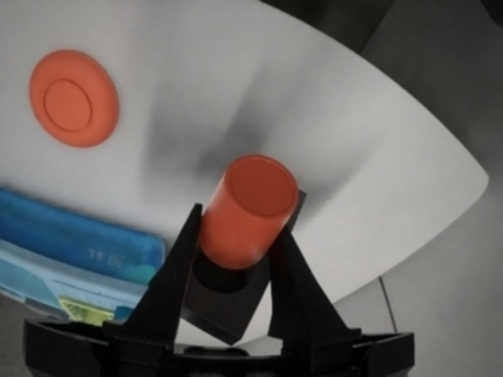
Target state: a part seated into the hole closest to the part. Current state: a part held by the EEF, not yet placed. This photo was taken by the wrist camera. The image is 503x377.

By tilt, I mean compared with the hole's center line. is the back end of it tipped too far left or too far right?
right
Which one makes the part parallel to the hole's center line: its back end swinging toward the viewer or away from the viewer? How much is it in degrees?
away, 11°
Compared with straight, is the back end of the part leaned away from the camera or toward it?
Toward the camera
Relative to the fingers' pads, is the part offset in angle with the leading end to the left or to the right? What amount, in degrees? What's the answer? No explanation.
left, 1°
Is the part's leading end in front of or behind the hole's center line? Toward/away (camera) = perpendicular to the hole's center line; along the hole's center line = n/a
behind
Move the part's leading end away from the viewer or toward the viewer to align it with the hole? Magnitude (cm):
toward, 0.48 cm
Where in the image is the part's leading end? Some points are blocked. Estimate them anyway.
[233, 234]
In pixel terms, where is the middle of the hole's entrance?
[223, 263]
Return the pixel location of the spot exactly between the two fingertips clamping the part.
[239, 210]
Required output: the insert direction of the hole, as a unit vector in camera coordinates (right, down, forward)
[-0.26, 0.68, 0.68]
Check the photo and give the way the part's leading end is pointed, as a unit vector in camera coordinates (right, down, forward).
[-0.27, 0.52, 0.81]
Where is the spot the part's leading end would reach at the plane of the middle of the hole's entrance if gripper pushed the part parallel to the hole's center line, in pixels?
[225, 257]
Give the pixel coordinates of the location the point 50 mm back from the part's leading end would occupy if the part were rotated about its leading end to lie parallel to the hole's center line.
[259, 169]
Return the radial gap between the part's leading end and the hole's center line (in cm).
0.48 cm
